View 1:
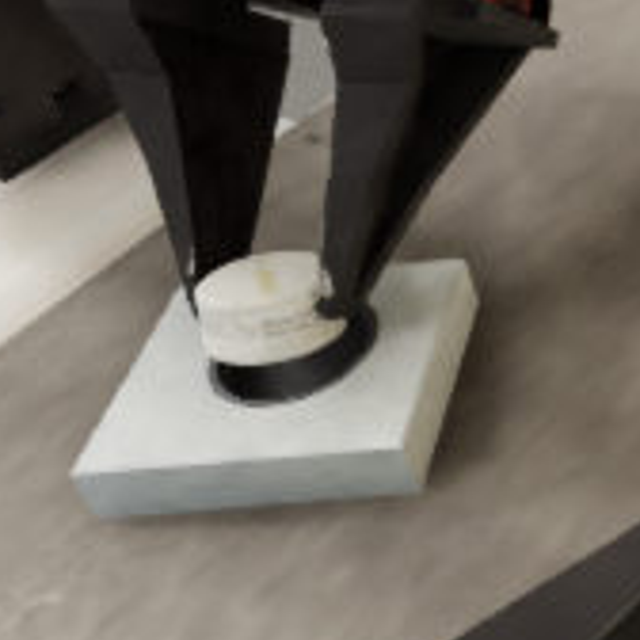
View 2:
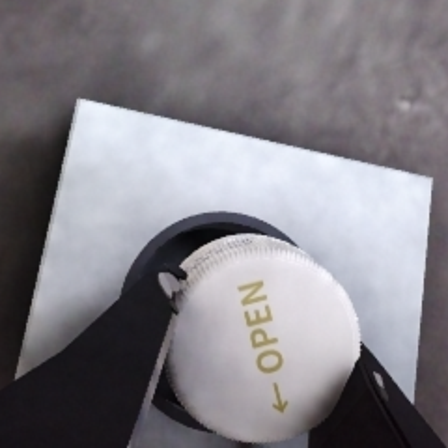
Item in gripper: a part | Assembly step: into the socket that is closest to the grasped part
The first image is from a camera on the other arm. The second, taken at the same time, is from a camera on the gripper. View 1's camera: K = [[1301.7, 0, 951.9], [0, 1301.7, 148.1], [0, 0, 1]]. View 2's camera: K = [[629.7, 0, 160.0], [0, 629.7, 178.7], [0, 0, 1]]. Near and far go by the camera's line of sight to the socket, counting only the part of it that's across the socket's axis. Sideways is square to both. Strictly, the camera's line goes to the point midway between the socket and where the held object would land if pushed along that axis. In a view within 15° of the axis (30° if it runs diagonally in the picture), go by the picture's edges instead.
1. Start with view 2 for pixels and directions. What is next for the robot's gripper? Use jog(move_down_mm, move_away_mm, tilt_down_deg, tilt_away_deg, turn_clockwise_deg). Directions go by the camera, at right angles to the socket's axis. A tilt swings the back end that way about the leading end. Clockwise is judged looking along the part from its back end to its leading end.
jog(0.0, -2.3, -15, 6, 0)
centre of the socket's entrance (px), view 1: (294,347)
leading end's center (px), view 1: (277,333)
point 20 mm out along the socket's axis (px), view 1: (266,285)
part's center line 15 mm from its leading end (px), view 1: (267,276)
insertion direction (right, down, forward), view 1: [0.03, 0.81, 0.59]
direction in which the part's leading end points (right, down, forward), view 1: [-0.02, 0.94, 0.35]
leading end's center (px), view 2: (246,320)
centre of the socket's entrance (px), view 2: (225,318)
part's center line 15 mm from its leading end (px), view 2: (263,348)
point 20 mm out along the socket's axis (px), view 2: (260,320)
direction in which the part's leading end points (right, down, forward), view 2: [-0.04, -0.06, 1.00]
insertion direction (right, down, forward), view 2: [-0.16, 0.20, 0.97]
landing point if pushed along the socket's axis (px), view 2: (238,319)
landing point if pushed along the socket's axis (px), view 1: (284,348)
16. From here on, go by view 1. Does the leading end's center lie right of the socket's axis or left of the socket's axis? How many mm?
left, 2.1 mm
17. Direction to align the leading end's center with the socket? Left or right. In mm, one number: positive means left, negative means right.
-2.1
